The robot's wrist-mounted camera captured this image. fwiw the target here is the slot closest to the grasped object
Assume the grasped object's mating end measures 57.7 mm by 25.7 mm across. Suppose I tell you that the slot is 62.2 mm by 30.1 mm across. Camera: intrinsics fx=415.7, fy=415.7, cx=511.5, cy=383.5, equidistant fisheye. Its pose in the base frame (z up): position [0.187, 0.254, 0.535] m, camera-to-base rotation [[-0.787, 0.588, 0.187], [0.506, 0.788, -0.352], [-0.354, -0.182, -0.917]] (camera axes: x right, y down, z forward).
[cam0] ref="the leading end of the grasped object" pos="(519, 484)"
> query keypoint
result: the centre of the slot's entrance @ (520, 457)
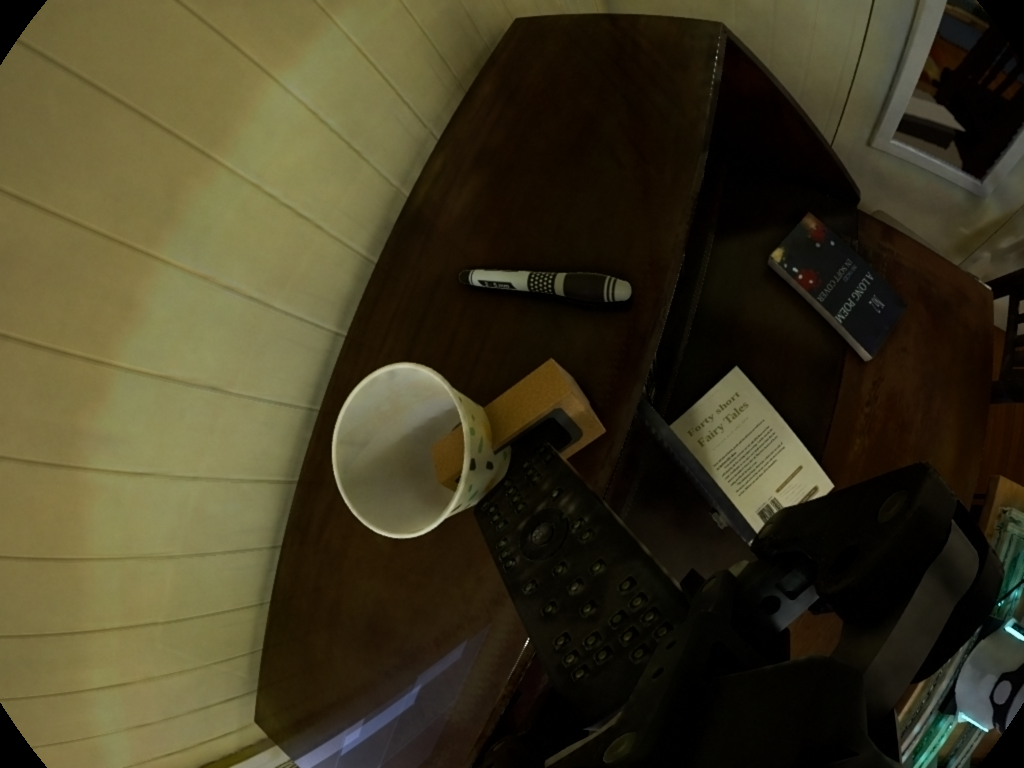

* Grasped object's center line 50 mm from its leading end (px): (554, 538)
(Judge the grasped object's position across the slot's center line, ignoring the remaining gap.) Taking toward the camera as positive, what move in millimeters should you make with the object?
3 mm
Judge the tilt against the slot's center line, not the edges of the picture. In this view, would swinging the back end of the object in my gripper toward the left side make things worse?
No
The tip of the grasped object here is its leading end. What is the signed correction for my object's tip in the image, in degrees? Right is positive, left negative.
7.1°
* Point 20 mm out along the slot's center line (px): (531, 484)
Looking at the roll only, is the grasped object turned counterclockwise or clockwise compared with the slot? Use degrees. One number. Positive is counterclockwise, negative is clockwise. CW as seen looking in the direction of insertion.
+1.2
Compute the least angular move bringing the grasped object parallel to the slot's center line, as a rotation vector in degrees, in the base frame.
[-14, 6, -12]
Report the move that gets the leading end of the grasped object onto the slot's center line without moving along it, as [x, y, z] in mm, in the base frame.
[-7.2, -0.4, 0.8]
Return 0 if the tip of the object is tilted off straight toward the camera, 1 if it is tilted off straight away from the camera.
1
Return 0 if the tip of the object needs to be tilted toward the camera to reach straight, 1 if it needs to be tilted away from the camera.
0
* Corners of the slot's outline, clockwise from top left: (464, 476), (551, 415), (575, 439), (493, 493)
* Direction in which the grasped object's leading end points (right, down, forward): [-0.32, -0.32, 0.89]
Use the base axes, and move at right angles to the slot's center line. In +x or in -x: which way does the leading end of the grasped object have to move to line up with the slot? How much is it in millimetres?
-x, 7 mm
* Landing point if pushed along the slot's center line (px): (511, 465)
